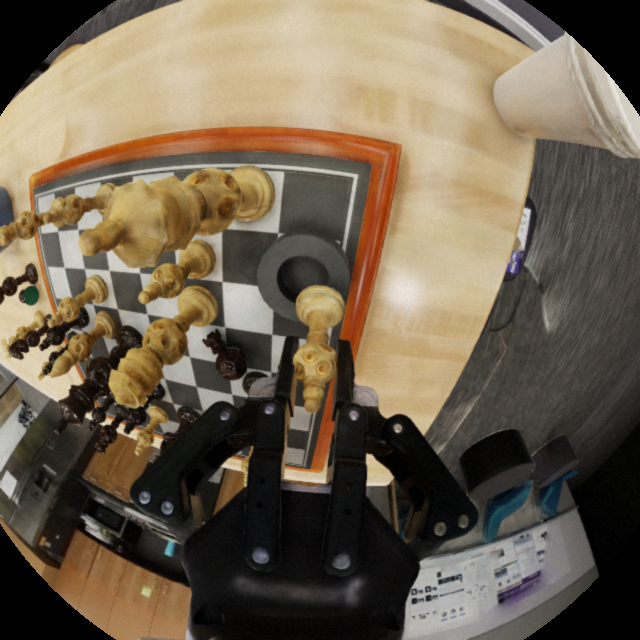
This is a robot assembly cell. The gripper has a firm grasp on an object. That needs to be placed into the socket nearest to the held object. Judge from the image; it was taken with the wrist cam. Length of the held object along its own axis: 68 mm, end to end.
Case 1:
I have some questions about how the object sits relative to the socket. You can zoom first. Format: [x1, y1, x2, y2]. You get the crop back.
[150, 220, 420, 490]
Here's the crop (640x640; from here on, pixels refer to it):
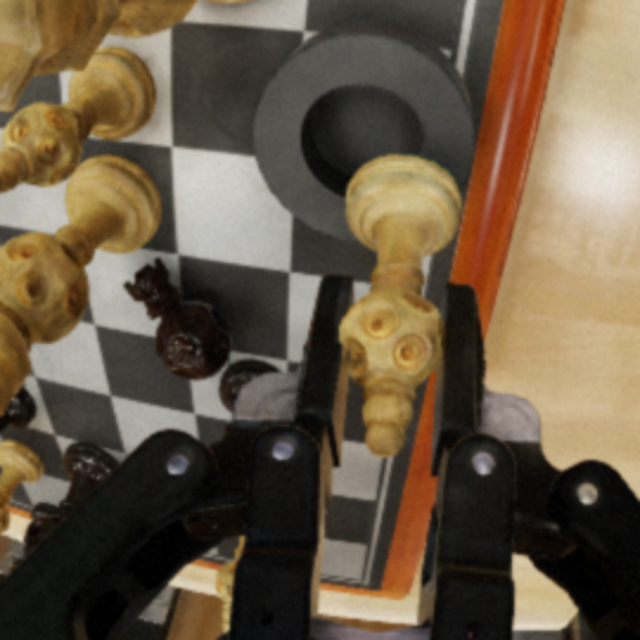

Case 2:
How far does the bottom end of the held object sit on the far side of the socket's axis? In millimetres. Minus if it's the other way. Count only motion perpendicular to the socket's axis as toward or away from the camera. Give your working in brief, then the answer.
Leading end at (403, 197), socket at (361, 145)
Gap along the axis ≈ 9.7 mm
Pushed straight in, it lands at (405, 181)
Its miss has a component of 26.8 px away from the camera
Scale that way ≈ 3.51 px/mm
Offset = 26.8 / 3.51 = 7.6 mm
So: 7.6

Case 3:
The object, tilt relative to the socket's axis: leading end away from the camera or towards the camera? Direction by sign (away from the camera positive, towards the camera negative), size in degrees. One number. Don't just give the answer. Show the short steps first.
If it were straight, the object would be seen about 27° from end-on
It's seen about 42° from end-on
Its tail end leans 42 - 27 = 15° away from the camera, so its leading end points towards the camera
So: -15

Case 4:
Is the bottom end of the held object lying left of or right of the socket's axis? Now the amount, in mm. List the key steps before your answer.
Leading end at (403, 197), socket at (361, 145)
Gap along the axis ≈ 9.7 mm
Pushed straight in, it lands at (405, 181)
Its miss has a component of 50.1 px right
Scale that way ≈ 3.85 px/mm
Offset = 50.1 / 3.85 = 13.0 mm
So: right, 13.0 mm

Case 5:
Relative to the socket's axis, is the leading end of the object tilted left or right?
left

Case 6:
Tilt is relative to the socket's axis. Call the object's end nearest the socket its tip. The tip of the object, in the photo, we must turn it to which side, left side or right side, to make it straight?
right
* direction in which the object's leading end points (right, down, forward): [0.05, -0.72, 0.70]
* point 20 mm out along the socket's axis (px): (351, 177)
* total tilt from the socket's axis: 16°
